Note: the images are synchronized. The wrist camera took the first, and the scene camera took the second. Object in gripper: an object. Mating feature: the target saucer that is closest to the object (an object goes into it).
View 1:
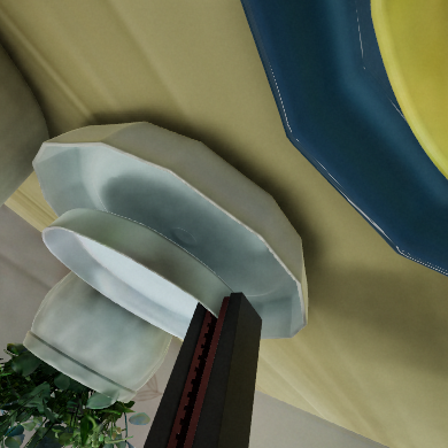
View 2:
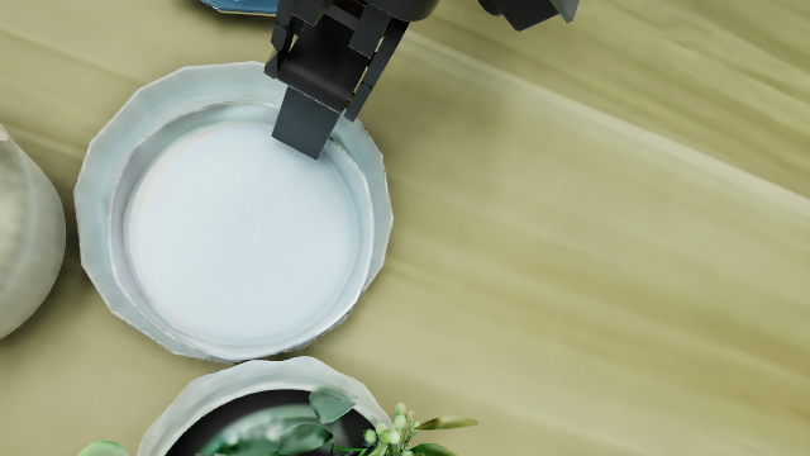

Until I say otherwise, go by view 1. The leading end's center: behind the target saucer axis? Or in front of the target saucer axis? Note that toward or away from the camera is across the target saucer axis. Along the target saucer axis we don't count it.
behind
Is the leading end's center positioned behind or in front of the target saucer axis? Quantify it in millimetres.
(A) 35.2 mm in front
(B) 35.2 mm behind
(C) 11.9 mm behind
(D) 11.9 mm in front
C
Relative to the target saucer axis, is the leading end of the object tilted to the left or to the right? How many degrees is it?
left, 1°
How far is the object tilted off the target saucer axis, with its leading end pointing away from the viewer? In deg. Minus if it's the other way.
0
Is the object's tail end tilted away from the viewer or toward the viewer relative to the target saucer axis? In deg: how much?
0°
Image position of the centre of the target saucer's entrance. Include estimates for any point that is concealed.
(164, 266)
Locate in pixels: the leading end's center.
(158, 274)
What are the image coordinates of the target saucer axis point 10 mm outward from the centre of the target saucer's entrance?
(153, 283)
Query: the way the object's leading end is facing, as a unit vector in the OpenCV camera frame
[0.46, -0.81, 0.35]
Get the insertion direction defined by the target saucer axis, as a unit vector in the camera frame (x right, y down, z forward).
[0.47, -0.80, 0.36]
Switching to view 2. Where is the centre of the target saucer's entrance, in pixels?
(242, 205)
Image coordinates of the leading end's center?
(246, 231)
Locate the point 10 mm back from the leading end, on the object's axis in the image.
(247, 228)
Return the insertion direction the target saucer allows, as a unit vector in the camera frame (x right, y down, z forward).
[-0.24, 0.16, 0.96]
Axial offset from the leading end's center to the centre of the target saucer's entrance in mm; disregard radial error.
1.6 mm
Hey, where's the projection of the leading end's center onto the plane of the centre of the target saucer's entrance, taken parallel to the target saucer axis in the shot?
(246, 232)
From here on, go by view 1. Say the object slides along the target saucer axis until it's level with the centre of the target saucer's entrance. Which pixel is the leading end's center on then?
(159, 272)
